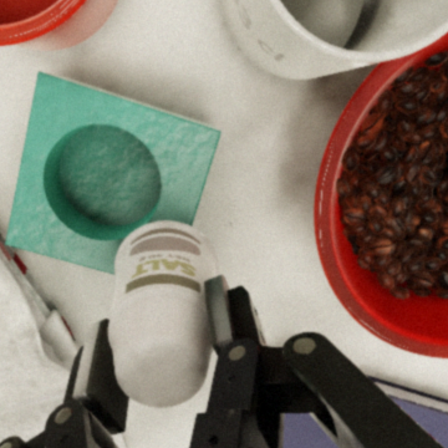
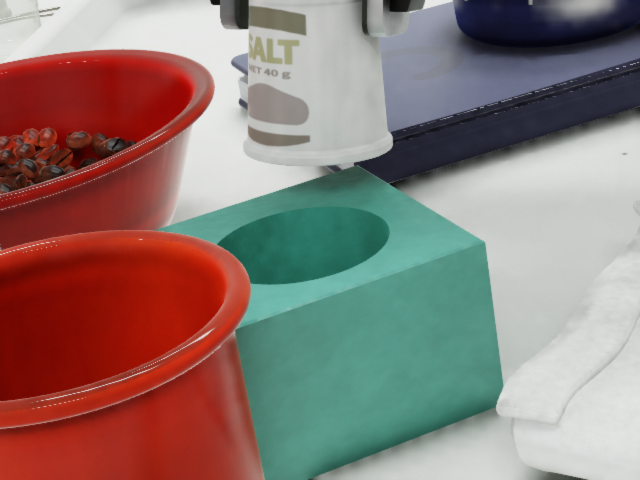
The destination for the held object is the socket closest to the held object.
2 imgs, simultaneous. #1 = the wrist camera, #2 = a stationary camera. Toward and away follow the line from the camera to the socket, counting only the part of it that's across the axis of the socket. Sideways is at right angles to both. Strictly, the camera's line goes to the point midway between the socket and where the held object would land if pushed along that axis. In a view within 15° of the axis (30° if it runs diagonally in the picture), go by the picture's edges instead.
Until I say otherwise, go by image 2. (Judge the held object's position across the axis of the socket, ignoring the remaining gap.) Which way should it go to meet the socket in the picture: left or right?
Left
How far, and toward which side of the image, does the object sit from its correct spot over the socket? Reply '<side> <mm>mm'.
right 10.1mm
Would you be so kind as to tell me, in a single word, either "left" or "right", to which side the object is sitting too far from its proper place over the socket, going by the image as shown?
right
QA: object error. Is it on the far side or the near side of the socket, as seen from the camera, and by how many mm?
Far side, 43.5 mm
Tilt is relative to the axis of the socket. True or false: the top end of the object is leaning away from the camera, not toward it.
True
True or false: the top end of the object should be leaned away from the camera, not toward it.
False
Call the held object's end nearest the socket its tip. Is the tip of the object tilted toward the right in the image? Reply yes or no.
no
